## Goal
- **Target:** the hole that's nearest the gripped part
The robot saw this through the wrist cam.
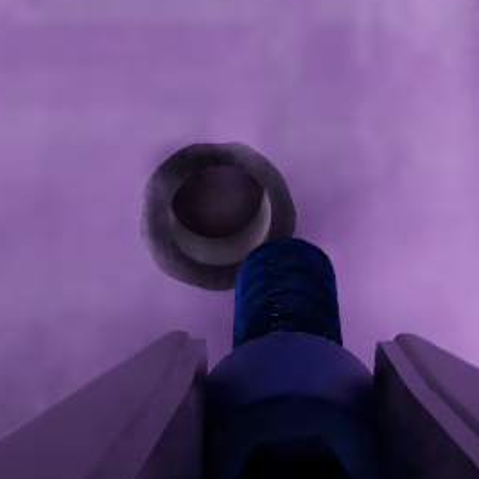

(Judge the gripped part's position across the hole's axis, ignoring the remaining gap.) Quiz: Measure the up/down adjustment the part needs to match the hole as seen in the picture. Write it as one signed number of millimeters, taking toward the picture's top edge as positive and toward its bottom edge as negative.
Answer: +4 mm

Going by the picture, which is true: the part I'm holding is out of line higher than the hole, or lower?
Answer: lower

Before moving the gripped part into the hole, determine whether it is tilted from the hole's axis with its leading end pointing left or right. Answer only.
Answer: Right

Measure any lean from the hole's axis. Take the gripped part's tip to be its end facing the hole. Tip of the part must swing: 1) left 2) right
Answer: 1

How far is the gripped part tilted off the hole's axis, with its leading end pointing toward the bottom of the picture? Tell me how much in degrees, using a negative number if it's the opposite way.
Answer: -10

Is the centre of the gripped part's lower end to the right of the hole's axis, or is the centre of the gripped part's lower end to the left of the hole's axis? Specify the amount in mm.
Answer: Right, 5 mm
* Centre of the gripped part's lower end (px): [286, 281]
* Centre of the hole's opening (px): [220, 216]
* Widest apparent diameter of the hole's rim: 103 px
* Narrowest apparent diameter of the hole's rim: 100 px
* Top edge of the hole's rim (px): [220, 165]
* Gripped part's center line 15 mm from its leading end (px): [288, 376]

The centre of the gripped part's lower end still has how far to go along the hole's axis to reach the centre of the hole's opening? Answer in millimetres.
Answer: Unclear from nearly end-on: probably 0 to 13 mm. A look from the side would help.
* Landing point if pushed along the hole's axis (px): [278, 257]
